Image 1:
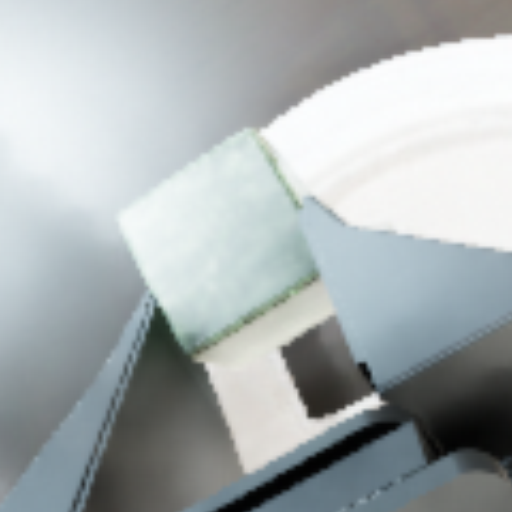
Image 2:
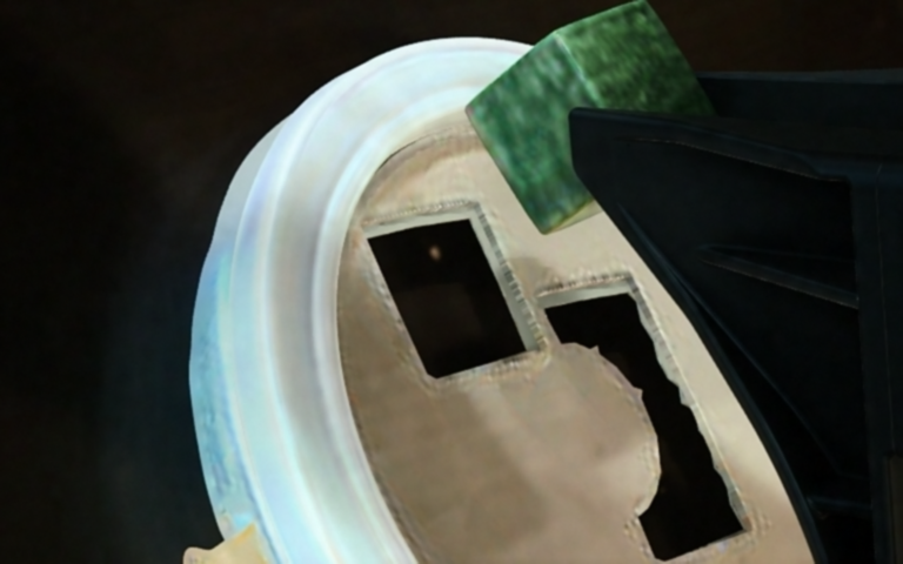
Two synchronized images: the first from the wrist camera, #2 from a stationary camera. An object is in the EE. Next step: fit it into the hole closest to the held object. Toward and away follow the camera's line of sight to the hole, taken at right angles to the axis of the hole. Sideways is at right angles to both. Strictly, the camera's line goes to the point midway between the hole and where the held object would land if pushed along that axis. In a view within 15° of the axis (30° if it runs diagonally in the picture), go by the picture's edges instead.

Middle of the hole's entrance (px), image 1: (350, 319)
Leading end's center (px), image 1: (267, 267)
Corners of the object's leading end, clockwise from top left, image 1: (170, 246), (293, 165), (371, 290), (239, 374)
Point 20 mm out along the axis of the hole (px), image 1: (337, 310)
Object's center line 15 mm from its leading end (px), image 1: (244, 253)
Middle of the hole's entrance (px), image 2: (453, 286)
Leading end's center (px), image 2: (546, 155)
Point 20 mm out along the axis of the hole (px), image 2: (518, 244)
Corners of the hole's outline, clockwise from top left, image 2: (356, 223), (476, 197), (547, 347), (430, 381)
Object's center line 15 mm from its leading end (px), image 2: (595, 116)
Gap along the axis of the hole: 41.1 mm
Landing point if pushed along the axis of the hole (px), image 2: (409, 248)
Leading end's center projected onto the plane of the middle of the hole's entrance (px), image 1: (304, 293)
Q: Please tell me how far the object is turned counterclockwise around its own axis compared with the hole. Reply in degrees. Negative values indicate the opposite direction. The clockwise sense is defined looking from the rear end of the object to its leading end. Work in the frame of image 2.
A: 6
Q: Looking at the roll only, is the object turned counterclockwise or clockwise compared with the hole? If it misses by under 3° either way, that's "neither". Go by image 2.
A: Counterclockwise
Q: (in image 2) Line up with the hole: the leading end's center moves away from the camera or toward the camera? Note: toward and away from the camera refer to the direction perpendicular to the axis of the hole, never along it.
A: Away
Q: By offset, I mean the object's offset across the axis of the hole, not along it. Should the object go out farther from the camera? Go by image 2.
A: Yes
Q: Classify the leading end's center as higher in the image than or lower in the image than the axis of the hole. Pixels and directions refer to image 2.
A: Higher
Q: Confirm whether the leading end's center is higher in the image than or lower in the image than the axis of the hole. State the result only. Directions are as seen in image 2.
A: Higher
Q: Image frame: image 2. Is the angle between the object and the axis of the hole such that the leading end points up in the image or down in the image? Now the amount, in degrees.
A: 3° down
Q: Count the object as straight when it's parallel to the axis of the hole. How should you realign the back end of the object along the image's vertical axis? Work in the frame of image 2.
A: Tilt it down
